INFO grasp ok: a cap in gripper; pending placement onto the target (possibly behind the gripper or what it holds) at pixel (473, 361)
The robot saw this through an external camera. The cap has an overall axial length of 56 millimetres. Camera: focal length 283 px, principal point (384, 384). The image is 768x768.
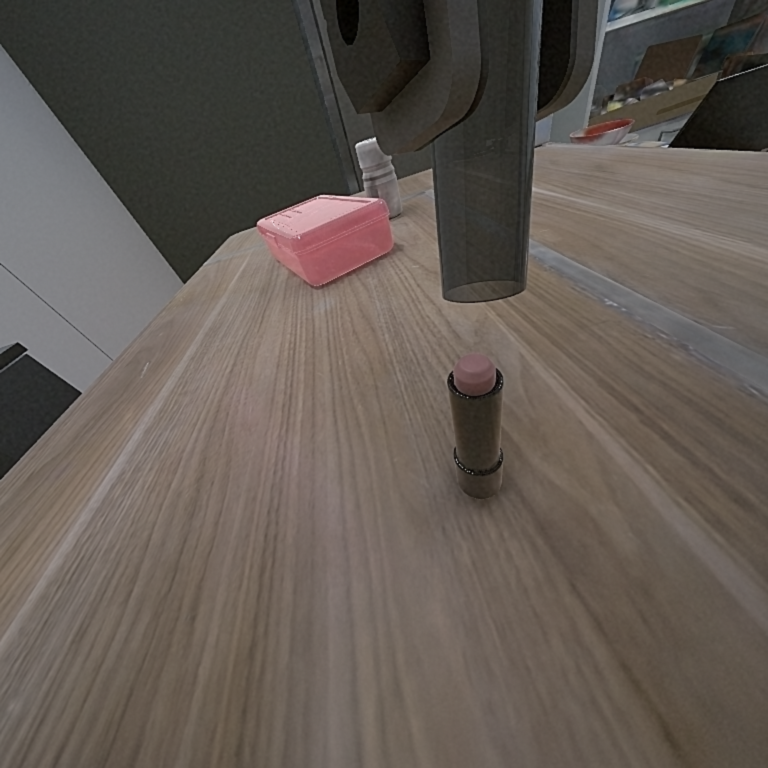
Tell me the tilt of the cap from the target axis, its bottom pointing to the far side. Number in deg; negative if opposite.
-14
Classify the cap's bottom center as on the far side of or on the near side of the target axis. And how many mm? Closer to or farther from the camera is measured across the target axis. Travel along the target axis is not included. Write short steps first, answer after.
Bottom at (482, 291), target at (473, 361)
Gap along the axis ≈ 19.8 mm
Pushed straight on, it lands at (483, 355)
Its miss has a component of 5.6 px to the far side
Scale that way ≈ 2.33 px/mm
Offset = 5.6 / 2.33 = 2.4 mm
So: 2.4 mm to the far side
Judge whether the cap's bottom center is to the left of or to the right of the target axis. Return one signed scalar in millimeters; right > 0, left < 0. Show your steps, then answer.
Bottom at (482, 291), target at (473, 361)
Gap along the axis ≈ 19.8 mm
Pushed straight on, it lands at (483, 355)
Its miss has a component of 9.7 px right
Scale that way ≈ 3.76 px/mm
Offset = 9.7 / 3.76 = 2.6 mm
So: 2.6
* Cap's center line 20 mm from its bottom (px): (480, 190)
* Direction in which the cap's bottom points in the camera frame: [0.19, 0.85, 0.49]
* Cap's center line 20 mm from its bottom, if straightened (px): (481, 193)
